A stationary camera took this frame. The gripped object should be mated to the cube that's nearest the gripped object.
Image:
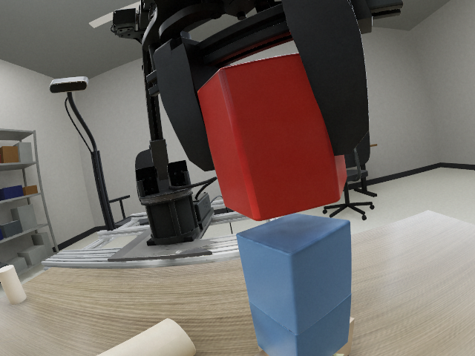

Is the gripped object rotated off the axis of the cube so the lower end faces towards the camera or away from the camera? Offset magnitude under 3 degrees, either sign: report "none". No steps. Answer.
Away
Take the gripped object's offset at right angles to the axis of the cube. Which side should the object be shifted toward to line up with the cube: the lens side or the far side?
the lens side
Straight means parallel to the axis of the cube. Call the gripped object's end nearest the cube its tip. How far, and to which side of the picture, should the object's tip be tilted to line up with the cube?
2° to the left
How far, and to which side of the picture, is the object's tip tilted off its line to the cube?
2° to the right
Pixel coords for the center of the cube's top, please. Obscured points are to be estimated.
(291, 227)
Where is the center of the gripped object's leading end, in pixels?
(287, 193)
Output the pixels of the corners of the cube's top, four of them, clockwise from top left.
(233, 233), (292, 210), (351, 218), (289, 254)
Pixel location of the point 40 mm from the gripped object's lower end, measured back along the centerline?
(261, 77)
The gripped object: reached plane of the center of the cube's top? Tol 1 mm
No
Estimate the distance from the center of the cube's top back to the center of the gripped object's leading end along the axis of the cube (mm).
12 mm
